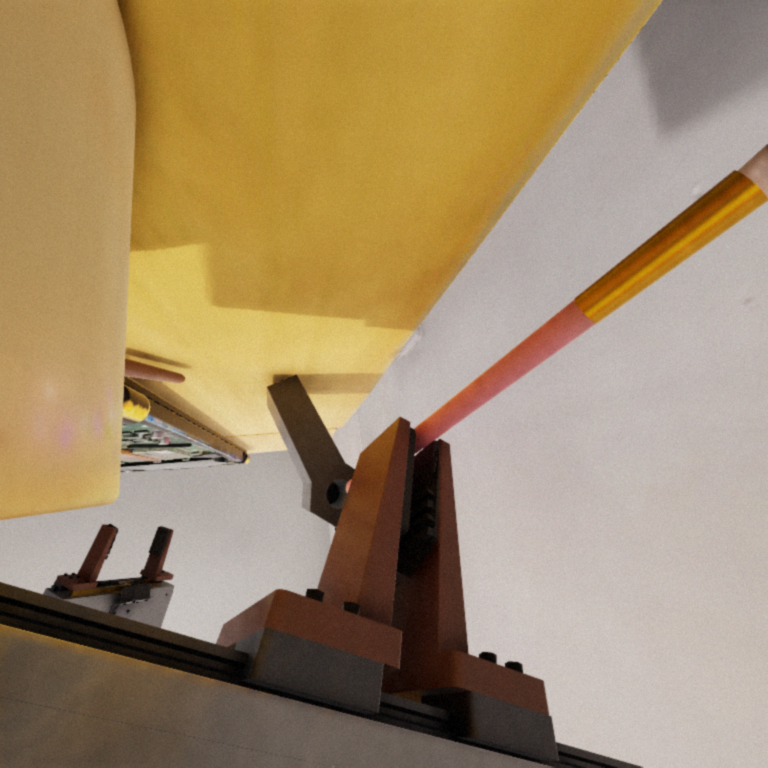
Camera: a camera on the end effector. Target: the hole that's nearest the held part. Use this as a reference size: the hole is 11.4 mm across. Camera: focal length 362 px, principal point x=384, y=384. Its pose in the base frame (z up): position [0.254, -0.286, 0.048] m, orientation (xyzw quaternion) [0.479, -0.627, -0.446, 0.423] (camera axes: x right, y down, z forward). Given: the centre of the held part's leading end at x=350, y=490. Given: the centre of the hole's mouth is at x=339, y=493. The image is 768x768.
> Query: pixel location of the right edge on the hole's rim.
x=353, y=493
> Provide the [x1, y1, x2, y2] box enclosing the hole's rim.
[326, 480, 353, 507]
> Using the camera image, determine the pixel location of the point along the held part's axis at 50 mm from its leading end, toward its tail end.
x=421, y=436
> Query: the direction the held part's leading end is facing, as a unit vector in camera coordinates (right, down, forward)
[-0.54, 0.55, 0.64]
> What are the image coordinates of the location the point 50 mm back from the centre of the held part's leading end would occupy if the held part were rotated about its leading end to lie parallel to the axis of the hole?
x=385, y=491
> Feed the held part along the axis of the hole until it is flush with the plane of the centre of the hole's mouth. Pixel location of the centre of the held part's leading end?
x=349, y=490
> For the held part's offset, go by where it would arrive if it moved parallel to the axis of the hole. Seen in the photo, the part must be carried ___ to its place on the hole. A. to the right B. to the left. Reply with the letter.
B
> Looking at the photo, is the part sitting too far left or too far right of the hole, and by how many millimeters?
Too far right, 4.2 mm
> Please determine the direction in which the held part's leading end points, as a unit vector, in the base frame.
[-0.64, 0.70, 0.32]
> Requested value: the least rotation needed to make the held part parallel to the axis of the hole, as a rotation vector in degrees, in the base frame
[-9, -17, 19]
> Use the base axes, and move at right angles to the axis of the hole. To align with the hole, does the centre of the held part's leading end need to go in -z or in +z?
+z
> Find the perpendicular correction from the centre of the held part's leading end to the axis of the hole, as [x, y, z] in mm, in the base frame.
[2.0, 3.8, 1.0]
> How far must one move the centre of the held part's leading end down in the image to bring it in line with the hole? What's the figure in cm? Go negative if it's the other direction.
0.15
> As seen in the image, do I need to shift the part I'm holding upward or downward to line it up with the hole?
downward
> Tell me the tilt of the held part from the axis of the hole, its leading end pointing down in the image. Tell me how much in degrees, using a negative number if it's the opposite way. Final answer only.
20.5
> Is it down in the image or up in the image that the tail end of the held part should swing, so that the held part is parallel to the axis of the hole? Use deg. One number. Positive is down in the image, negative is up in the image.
20.5
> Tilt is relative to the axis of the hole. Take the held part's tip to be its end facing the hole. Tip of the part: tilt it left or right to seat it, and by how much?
Right by 16.4°
